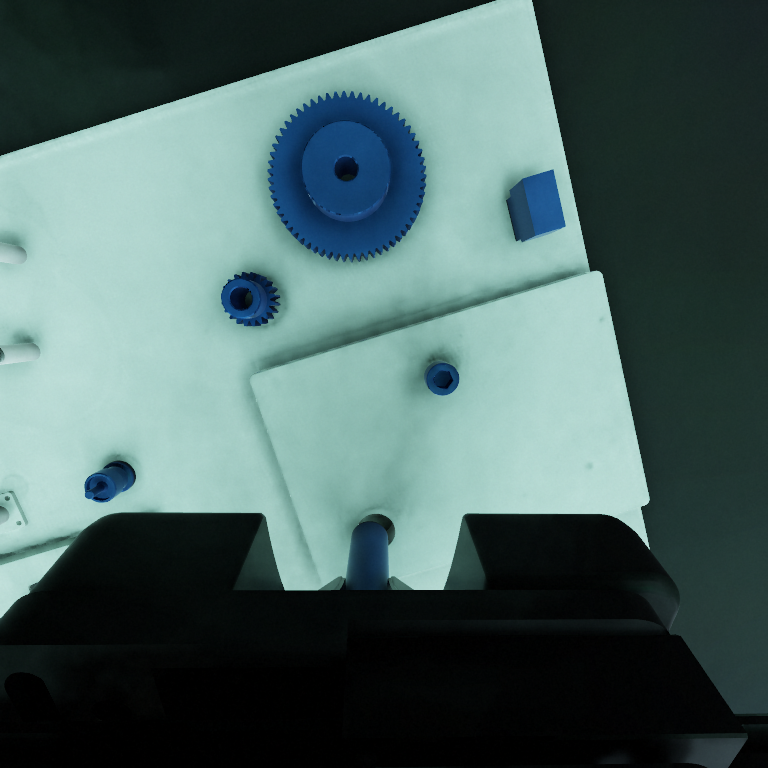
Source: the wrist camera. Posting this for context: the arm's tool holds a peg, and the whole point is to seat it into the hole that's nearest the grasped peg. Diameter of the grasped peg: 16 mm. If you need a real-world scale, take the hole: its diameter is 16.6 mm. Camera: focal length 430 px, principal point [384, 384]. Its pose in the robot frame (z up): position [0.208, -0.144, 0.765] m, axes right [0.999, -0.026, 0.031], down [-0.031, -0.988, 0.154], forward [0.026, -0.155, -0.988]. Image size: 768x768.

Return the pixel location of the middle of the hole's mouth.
[375, 532]

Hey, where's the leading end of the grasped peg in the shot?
[369, 537]

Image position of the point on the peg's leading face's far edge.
[369, 554]

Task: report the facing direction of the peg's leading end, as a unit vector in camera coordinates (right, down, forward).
[-0.01, -0.15, 0.99]

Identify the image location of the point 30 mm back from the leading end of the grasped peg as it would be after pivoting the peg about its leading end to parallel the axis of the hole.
[369, 579]

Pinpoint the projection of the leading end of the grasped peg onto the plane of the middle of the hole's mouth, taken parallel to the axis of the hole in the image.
[369, 536]

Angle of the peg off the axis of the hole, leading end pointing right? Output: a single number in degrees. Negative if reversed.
1

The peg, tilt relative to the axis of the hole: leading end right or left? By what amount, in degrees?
Right, 1°

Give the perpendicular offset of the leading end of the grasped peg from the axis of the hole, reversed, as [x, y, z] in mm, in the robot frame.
[2.7, 1.7, 0.0]

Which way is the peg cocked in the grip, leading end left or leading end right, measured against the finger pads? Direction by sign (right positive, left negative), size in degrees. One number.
1

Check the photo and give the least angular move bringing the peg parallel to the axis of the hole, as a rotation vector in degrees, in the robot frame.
[0, 1, 0]

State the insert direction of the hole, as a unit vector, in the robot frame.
[0.00, 0.00, -1.00]

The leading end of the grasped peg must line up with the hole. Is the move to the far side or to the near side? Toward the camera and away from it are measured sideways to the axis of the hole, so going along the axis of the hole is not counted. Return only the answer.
Near side

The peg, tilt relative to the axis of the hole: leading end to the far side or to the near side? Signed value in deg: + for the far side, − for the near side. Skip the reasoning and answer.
0
